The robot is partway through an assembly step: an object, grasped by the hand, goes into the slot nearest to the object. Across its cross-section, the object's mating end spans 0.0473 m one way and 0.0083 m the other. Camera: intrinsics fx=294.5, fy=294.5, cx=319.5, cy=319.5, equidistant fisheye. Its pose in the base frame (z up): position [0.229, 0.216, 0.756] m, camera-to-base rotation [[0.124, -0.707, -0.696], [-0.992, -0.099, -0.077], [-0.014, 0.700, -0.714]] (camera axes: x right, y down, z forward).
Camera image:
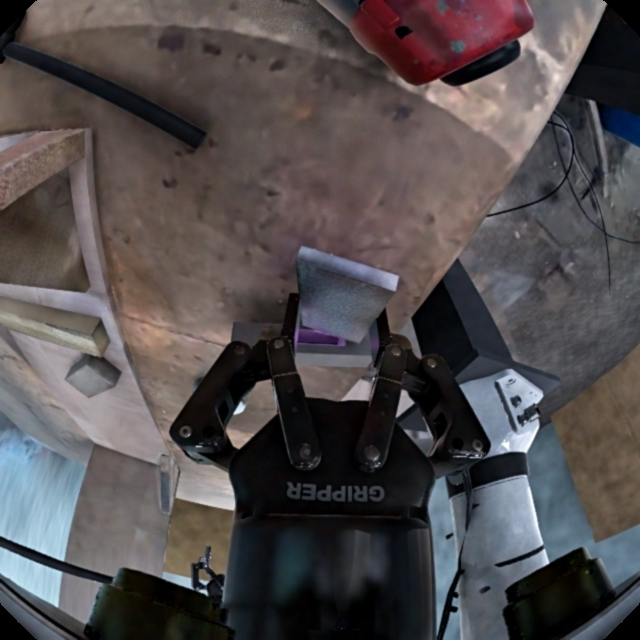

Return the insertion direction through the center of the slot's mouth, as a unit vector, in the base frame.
[-0.91, -0.08, -0.41]

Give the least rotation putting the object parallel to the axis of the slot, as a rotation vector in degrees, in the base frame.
[-1, 5, 0]

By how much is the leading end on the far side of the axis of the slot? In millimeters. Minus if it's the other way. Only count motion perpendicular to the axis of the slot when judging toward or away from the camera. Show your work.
Leading end at x=332, y=329, slot at x=310, y=337
Gap along the axis ≈ 10.7 mm
Pushed straight in, it lands at x=331, y=334
Its miss has a component of 4.7 px farther from the camera
Scale that way ≈ 1.16 px/mm
Offset = 4.7 / 1.16 = 4.1 mm
Answer: +4.1

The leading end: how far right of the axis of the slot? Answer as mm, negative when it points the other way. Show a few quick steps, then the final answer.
Leading end at x=332, y=329, slot at x=310, y=337
Gap along the axis ≈ 10.7 mm
Pushed straight in, it lands at x=331, y=334
Its miss has a component of 20.6 px right
Scale that way ≈ 1.22 px/mm
Offset = 20.6 / 1.22 = 16.9 mm
Answer: +16.9

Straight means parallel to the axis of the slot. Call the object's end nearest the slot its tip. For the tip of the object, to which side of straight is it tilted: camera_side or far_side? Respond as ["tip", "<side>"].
["tip", "far_side"]

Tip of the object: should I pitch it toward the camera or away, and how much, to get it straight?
Toward, 5°

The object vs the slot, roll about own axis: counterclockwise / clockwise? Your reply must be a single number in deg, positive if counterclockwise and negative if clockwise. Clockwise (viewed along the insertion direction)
-15

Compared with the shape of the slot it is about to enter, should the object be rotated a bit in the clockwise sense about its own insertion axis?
No
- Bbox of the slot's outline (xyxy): [279, 329, 341, 344]
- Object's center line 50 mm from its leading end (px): x=337, y=309
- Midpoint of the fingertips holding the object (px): x=336, y=305
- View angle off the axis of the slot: 18°
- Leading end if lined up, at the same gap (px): x=310, y=332
